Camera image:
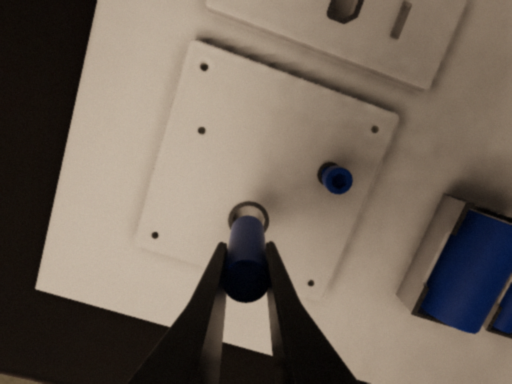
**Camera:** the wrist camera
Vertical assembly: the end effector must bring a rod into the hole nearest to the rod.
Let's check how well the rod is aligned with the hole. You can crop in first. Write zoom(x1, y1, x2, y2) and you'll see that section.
zoom(170, 180, 310, 320)
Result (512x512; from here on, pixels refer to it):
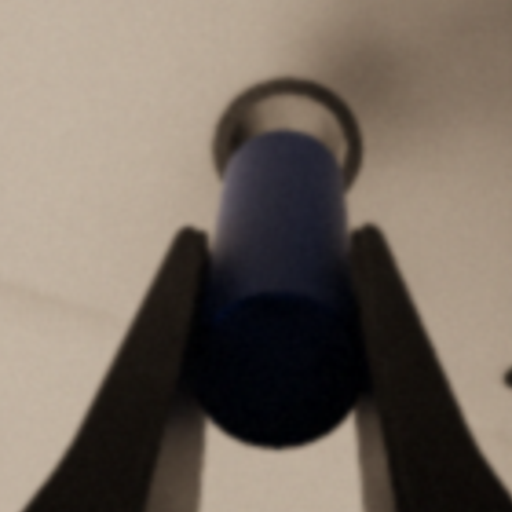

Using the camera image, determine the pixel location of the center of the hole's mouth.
(288, 150)

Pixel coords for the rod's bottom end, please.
(283, 186)

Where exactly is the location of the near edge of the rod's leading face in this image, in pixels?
(283, 128)

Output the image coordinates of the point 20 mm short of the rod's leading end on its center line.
(281, 246)

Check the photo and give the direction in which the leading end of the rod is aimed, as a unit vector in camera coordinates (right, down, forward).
[-0.01, -0.23, 0.97]

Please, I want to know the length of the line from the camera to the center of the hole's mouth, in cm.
17.2 cm

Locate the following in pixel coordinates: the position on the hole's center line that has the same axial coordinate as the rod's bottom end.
(288, 186)

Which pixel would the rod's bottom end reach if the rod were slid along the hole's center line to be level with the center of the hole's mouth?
(283, 150)

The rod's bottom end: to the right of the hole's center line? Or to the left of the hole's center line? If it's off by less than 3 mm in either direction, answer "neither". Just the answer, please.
neither
